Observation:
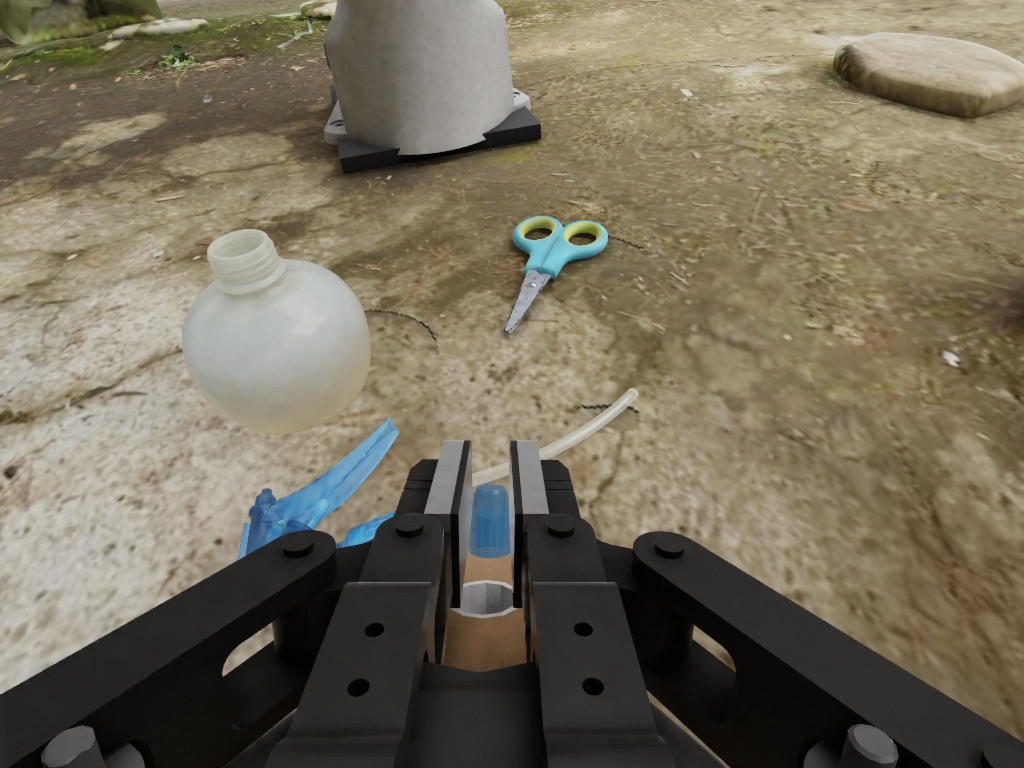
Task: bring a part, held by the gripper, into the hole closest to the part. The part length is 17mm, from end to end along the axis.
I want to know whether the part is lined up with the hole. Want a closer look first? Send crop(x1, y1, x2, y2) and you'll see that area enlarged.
crop(410, 460, 600, 650)
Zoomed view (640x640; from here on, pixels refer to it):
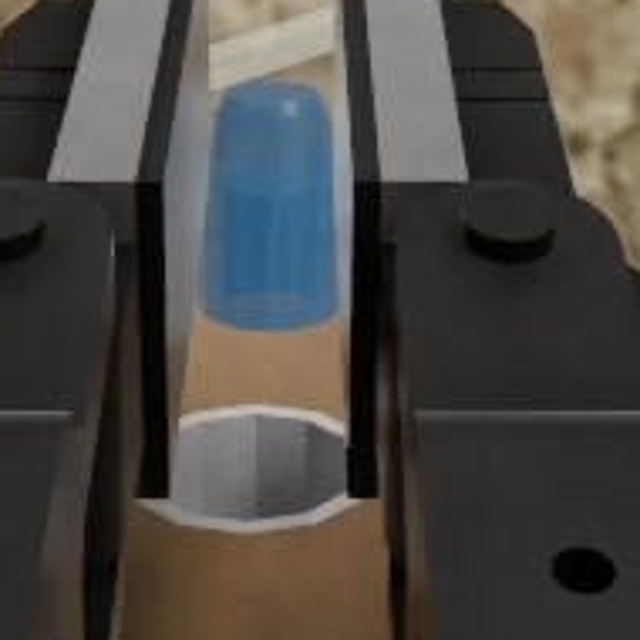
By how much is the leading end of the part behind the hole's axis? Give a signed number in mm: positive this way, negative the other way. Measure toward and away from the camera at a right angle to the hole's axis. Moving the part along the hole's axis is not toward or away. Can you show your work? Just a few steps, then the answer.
Leading end at (270, 308), hole at (251, 464)
Gap along the axis ≈ 13.9 mm
Pushed straight in, it lands at (271, 477)
Its miss has a component of 12.9 px toward the viewer
Scale that way ≈ 6.23 px/mm
Offset = 12.9 / 6.23 = 2.1 mm
So: -2.1
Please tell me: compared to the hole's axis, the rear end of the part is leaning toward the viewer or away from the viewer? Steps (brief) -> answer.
Leading end at (270, 308)
10 mm back along its center line: (271, 181)
If it were straight, that would be at (269, 184)
The difference has a component of 3.3 px away from the viewer
At about 4.51 px/mm, that's 3.3 / 4.51 = 0.7 mm
Its rear end leans asin(0.7 / 10) = 4° that way, so its leading end points toward the viewer
So: away
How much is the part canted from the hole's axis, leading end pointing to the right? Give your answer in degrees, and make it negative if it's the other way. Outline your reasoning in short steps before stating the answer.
Leading end at (270, 308)
10 mm back along its center line: (271, 181)
If it were straight, that would be at (269, 184)
The difference has a component of 2.4 px to the right
At about 12.95 px/mm, that's 2.4 / 12.95 = 0.2 mm
Its rear end leans asin(0.2 / 10) = 1° that way, so its leading end points to the left
So: -1
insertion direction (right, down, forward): [0.00, 0.99, 0.13]
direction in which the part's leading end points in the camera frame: [-0.01, 1.00, 0.05]
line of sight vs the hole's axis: 63 degrees
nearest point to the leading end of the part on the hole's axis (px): (250, 297)
